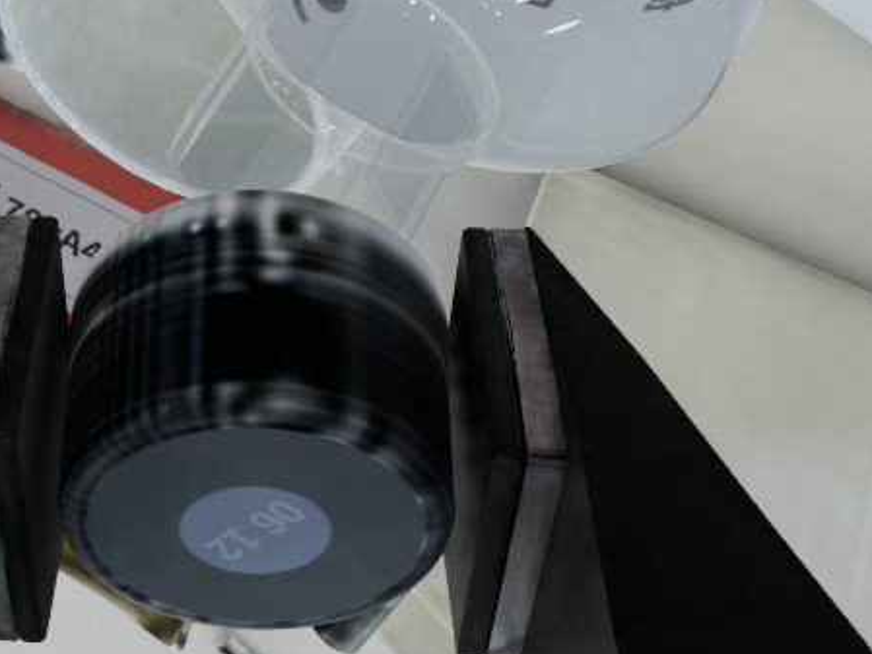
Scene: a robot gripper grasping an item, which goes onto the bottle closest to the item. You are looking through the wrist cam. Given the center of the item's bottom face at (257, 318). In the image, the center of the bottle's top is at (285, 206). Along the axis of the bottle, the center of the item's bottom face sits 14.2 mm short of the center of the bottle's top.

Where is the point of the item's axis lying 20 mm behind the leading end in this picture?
(254, 527)

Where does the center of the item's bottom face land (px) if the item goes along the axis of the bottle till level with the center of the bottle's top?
(329, 196)

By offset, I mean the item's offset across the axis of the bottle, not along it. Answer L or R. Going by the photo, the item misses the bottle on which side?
R

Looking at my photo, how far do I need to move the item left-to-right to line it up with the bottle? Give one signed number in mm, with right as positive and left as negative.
-3.0 mm

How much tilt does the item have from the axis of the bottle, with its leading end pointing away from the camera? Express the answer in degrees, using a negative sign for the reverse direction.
+17

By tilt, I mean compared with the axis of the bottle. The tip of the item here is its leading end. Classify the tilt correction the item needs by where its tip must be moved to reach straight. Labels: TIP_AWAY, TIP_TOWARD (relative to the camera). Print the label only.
TIP_TOWARD

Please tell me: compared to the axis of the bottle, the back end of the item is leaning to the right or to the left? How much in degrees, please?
right, 22 degrees

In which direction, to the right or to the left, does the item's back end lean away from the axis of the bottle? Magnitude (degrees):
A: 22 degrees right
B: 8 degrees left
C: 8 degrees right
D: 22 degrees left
A

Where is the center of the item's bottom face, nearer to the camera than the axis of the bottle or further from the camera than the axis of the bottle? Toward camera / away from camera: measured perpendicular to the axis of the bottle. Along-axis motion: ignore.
nearer

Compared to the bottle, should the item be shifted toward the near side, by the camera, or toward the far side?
Toward the far side, 5.4 mm.
